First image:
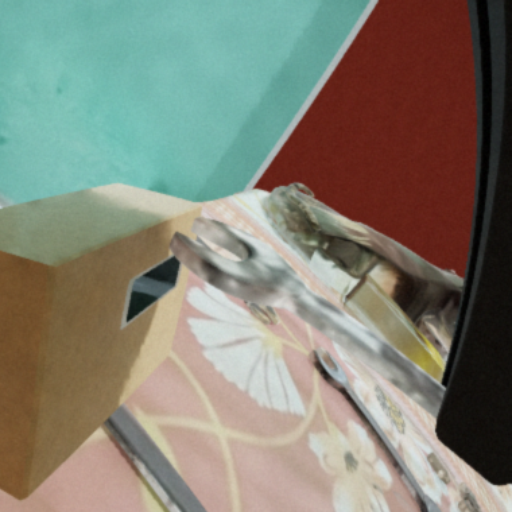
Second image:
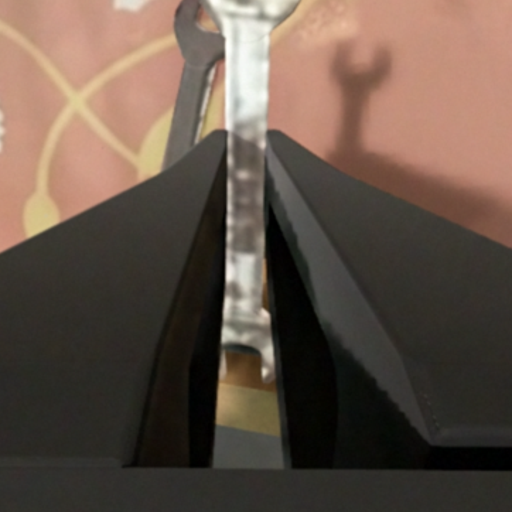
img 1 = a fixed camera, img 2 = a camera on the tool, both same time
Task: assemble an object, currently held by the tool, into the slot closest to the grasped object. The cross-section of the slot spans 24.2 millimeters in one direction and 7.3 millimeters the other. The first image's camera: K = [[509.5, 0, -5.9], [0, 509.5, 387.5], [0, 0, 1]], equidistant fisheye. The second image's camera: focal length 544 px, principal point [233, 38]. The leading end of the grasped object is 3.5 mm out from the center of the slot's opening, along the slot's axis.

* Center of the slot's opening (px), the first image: [157, 283]
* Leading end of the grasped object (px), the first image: [183, 229]
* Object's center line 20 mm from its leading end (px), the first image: [293, 295]
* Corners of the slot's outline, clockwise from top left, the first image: [133, 280], [182, 250], [175, 285], [125, 323]
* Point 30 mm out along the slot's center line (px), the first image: [321, 345]
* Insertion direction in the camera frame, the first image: [-0.79, -0.38, 0.49]
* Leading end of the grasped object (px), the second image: [242, 377]
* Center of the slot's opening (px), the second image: [240, 336]
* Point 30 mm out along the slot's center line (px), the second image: [228, 255]
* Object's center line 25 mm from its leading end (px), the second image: [244, 290]
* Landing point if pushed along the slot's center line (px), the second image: [243, 385]
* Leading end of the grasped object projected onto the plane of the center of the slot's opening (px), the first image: [162, 223]
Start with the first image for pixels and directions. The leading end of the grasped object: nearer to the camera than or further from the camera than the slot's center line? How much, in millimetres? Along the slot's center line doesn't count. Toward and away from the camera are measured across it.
6.2 mm nearer
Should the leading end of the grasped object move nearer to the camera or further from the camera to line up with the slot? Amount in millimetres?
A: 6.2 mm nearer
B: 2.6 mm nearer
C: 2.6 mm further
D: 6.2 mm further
D
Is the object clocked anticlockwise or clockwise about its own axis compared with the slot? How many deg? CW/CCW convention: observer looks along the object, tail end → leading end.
7° anticlockwise
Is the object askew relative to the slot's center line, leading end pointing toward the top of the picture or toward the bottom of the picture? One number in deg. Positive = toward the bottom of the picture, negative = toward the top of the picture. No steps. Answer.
-12
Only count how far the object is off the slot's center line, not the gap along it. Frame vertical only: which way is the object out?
Toward the top
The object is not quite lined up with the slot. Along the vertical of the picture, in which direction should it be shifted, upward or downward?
Downward
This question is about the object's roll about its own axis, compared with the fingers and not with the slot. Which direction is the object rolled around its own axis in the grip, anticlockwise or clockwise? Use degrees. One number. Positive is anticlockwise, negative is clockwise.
-6
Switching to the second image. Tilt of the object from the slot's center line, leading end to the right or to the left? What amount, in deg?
8° left
